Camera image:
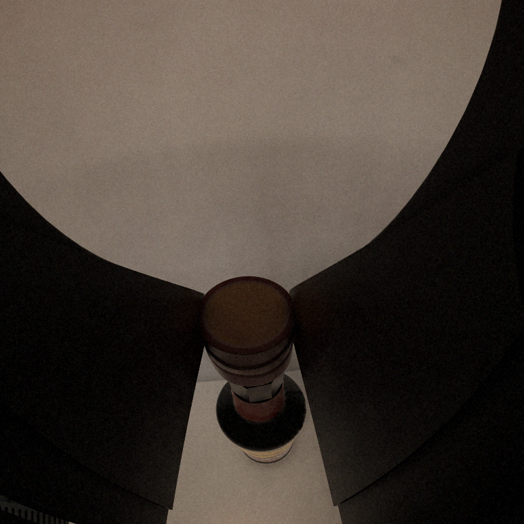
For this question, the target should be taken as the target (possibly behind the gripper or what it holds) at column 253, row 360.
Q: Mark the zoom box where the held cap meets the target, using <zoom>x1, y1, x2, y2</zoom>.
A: <zoom>180, 260, 330, 410</zoom>
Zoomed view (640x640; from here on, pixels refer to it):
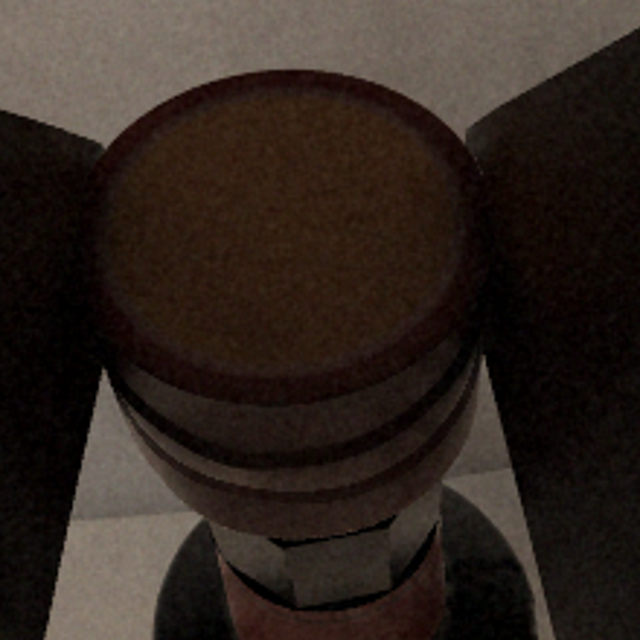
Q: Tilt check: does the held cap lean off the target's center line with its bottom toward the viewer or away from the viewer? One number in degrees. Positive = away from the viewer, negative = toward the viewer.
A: -3
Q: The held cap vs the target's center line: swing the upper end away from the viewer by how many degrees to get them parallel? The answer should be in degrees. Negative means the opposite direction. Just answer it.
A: -3
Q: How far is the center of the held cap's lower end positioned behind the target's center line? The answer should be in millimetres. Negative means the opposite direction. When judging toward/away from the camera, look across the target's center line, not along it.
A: -2.6
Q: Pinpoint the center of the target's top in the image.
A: [311, 426]
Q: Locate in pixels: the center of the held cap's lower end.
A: [301, 384]
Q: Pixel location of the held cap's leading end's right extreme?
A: [475, 356]
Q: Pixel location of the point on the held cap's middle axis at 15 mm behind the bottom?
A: [287, 289]
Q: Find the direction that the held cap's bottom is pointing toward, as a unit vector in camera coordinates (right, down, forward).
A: [0.04, 0.76, 0.65]
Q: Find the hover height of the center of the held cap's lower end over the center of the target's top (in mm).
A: 14.4 mm
